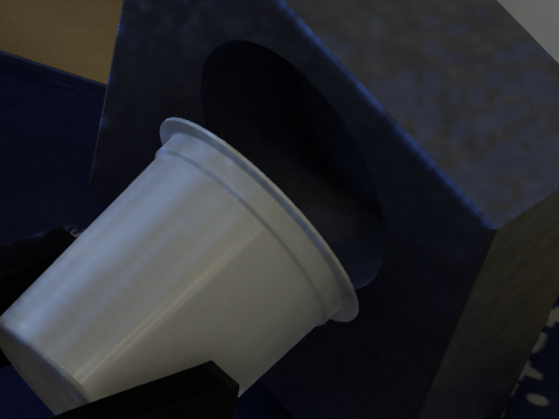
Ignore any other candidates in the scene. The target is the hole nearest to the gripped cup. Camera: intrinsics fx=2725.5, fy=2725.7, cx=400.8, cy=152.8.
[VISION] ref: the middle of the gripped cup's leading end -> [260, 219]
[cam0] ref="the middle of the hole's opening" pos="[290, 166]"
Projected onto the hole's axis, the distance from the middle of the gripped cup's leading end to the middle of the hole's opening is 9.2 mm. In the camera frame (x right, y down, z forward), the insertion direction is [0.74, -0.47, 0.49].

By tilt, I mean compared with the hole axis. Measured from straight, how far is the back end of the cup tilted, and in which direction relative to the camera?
11.5°, away from the camera
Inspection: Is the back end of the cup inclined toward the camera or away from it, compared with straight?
The back end is inclined 11.5° away from the camera.
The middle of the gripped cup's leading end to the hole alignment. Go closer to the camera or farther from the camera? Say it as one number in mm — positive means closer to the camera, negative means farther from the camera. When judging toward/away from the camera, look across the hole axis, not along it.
3
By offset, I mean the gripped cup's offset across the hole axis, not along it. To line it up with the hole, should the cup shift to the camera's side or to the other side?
the camera's side
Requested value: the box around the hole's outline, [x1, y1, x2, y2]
[200, 40, 384, 289]
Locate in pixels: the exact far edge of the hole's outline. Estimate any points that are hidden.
[238, 199]
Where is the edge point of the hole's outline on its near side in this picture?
[348, 129]
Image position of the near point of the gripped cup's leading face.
[295, 204]
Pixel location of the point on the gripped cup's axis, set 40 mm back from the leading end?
[96, 378]
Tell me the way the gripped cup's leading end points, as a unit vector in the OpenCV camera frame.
[0.68, -0.67, 0.30]
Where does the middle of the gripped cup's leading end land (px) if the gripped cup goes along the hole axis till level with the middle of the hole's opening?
[299, 194]
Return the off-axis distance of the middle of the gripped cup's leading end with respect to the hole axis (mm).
6 mm
